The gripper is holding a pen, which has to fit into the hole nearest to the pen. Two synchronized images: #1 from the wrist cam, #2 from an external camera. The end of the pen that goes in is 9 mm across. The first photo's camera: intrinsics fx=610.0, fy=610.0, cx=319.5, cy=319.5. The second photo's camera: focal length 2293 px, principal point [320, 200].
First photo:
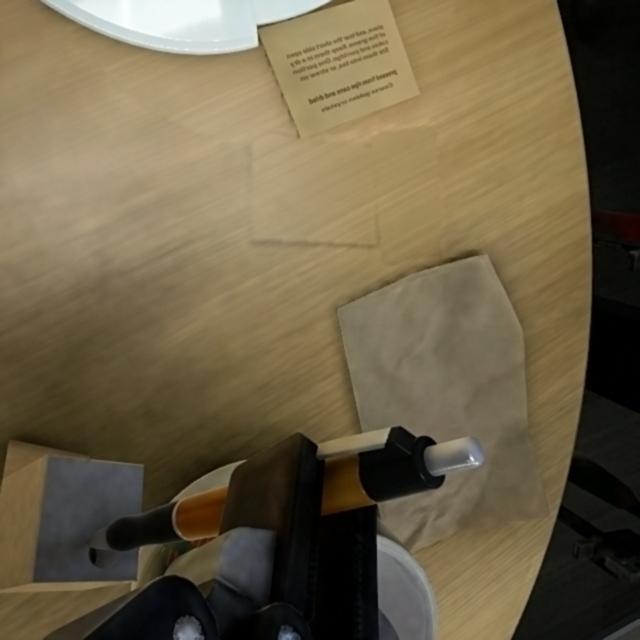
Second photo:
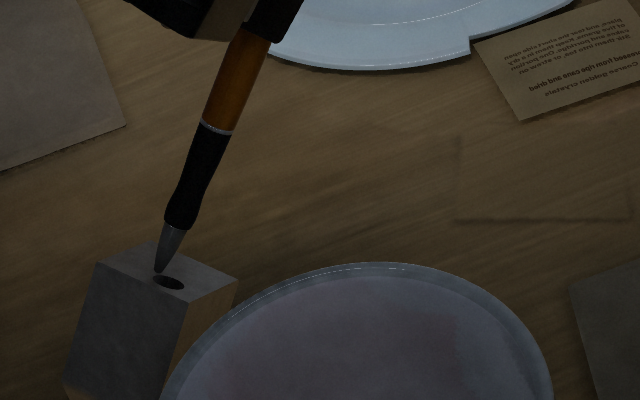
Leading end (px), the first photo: [89, 542]
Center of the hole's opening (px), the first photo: [104, 551]
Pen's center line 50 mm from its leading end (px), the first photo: [184, 519]
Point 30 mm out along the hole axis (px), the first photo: [150, 539]
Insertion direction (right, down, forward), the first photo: [-0.67, 0.36, 0.65]
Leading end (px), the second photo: [157, 271]
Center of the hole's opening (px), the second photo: [168, 282]
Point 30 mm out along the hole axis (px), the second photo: [195, 195]
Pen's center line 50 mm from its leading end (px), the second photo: [214, 132]
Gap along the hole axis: 0.7 mm
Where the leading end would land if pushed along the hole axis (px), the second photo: [156, 273]
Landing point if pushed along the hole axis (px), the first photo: [88, 542]

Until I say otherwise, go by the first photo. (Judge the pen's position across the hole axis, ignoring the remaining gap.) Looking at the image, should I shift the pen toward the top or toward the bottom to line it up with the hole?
Shift it toward the bottom of the image.

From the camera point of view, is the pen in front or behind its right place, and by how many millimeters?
In front, 4.8 mm

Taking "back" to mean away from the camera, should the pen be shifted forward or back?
back

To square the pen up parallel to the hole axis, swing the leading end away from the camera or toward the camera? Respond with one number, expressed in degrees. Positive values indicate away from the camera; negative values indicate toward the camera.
5

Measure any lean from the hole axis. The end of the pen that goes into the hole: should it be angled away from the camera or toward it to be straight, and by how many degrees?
Away from the camera, 5°
